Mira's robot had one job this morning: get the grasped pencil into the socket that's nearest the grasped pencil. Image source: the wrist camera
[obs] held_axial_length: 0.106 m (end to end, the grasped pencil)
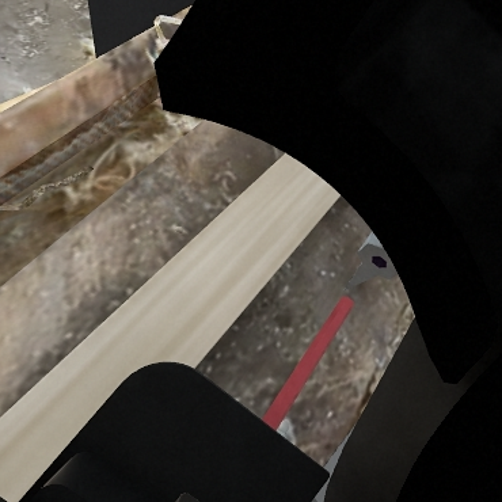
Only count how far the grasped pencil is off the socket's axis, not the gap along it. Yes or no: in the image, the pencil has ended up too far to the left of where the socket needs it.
Yes
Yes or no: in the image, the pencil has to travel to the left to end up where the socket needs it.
No
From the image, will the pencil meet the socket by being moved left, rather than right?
No
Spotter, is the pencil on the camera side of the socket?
No
